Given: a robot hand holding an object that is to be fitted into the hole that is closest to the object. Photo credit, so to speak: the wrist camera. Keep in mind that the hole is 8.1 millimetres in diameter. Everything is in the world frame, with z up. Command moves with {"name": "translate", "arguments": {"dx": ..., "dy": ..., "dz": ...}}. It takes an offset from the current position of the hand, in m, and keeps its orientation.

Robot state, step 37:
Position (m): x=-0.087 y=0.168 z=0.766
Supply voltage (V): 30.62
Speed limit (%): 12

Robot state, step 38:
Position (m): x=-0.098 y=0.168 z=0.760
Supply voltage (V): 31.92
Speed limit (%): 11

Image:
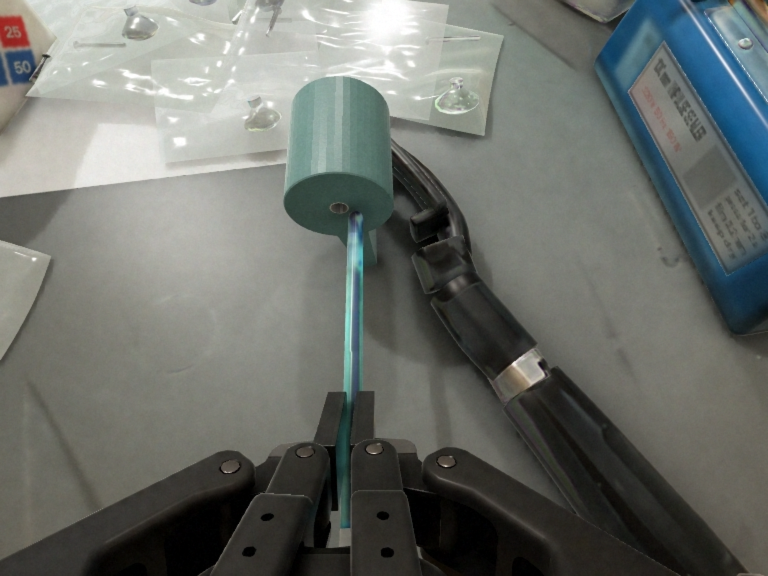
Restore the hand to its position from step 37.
{"name": "translate", "arguments": {"dx": 0.011, "dy": 0.000, "dz": 0.006}}
